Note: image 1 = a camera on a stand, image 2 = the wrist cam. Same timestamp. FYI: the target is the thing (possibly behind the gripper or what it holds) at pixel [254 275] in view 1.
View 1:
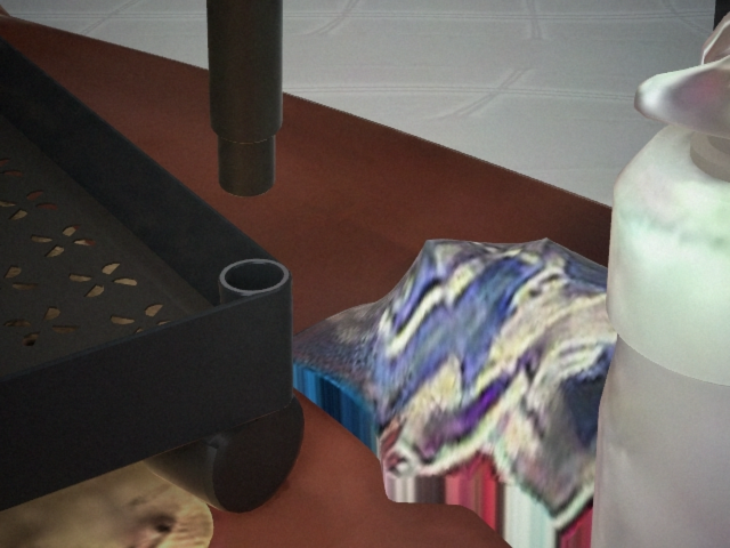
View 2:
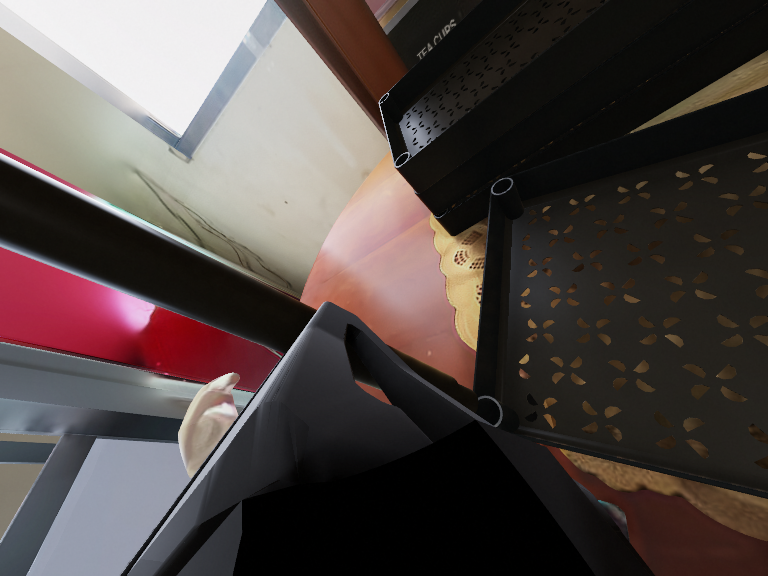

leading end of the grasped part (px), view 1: [246, 181]
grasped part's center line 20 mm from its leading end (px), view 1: [245, 112]
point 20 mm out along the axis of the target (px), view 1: [249, 203]
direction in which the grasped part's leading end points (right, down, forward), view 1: [-0.04, 0.76, 0.65]
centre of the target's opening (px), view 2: [486, 412]
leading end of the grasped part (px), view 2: [466, 403]
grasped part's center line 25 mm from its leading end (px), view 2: [434, 388]
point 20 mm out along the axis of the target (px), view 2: [471, 406]
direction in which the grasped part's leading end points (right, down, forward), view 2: [0.74, 0.47, 0.49]
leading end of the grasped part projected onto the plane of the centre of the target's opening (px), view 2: [486, 411]
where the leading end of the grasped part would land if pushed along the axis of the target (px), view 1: [252, 276]

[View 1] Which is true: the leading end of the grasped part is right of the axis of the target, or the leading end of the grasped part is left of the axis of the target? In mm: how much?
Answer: 0.4 mm left

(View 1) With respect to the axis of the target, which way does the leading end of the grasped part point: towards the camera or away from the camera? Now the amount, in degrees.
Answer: 11° away

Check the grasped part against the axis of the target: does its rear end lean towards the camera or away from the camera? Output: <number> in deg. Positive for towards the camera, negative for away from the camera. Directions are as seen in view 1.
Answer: 11

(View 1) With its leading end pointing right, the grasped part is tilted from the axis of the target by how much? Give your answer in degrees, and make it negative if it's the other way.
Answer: -2

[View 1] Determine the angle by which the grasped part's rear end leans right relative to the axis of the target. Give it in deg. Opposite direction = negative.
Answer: 2
